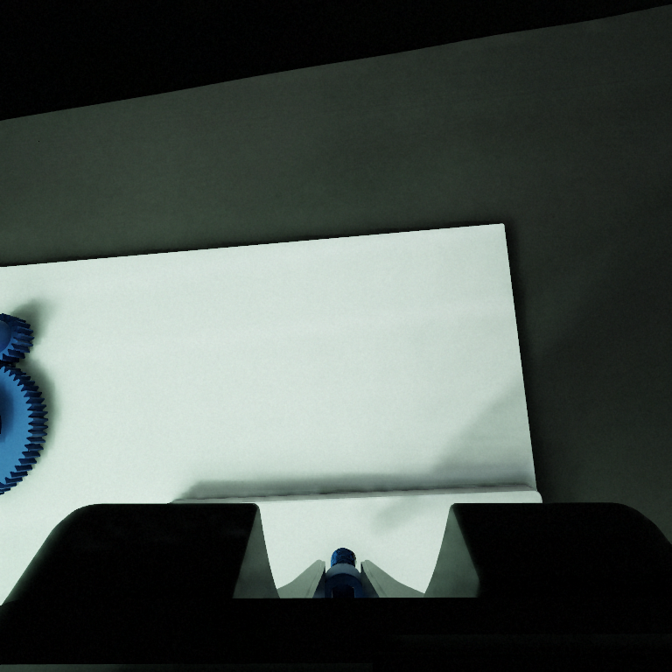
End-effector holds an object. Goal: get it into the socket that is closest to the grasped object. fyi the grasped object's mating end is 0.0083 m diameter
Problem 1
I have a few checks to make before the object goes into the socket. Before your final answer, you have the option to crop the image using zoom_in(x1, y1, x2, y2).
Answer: zoom_in(300, 490, 410, 600)
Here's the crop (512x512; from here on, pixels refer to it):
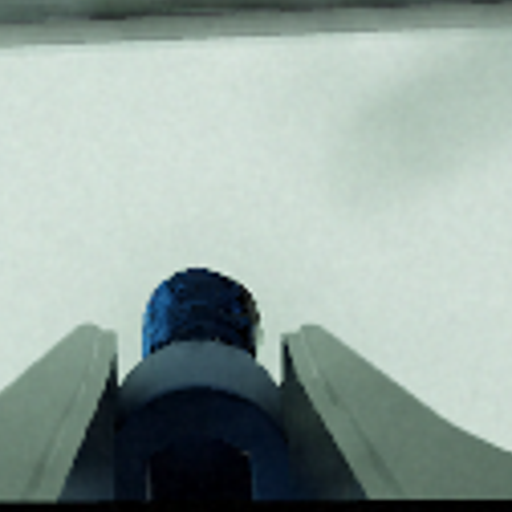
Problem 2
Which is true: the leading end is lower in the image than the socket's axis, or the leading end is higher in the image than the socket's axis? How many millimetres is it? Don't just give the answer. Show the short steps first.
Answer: Leading end at (197, 321), socket at (207, 330)
Gap along the axis ≈ 15.6 mm
Pushed straight in, it lands at (213, 269)
Its miss has a component of 61.1 px up in the image
Scale that way ≈ 13.02 px/mm
Offset = 61.1 / 13.02 = 4.7 mm
Answer: Higher, 4.7 mm
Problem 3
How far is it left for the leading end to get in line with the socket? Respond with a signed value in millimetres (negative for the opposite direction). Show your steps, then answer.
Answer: Leading end at (197, 321), socket at (207, 330)
Gap along the axis ≈ 15.6 mm
Pushed straight in, it lands at (213, 269)
Its miss has a component of 6.5 px right
Scale that way ≈ 12.21 px/mm
Offset = 6.5 / 12.21 = 0.5 mm
Answer: 0.5
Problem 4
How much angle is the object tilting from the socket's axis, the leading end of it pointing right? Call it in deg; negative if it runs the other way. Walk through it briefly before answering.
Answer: Leading end at (197, 321)
20 mm back along its center line: (196, 433)
If it were straight, that would be at (173, 403)
The difference has a component of 23.5 px right
At about 15.02 px/mm, that's 23.5 / 15.02 = 1.6 mm
Its back end leans asin(1.6 / 20) = 5° that way, so its leading end points left
Answer: -5
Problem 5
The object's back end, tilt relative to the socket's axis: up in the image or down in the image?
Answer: Down
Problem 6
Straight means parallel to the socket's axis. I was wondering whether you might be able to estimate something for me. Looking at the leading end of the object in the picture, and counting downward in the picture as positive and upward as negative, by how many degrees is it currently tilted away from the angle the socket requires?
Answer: -5°
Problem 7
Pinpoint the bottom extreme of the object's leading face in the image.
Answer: (198, 378)
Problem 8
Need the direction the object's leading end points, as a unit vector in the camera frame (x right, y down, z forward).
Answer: [0.02, 0.09, 1.00]
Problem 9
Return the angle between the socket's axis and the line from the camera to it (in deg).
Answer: 15 degrees
